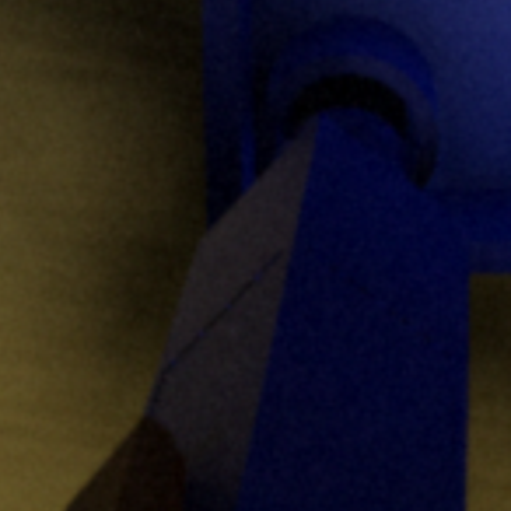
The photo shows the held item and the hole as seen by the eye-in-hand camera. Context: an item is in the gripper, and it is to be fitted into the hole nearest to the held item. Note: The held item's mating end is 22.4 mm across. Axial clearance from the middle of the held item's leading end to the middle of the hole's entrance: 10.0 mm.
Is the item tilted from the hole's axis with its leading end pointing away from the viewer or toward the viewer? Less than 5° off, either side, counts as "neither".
Toward
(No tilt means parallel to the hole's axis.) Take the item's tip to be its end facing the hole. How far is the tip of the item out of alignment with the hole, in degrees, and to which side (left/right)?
2 degrees, right
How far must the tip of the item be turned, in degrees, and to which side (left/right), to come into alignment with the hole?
2 degrees, left
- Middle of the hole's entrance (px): (347, 141)
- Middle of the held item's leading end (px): (346, 160)
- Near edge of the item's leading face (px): (351, 105)
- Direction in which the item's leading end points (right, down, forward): [0.01, -0.35, 0.94]
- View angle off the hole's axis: 20°
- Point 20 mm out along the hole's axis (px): (344, 183)
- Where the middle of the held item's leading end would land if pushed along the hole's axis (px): (348, 140)
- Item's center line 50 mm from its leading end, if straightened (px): (336, 288)
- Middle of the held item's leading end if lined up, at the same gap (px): (346, 162)
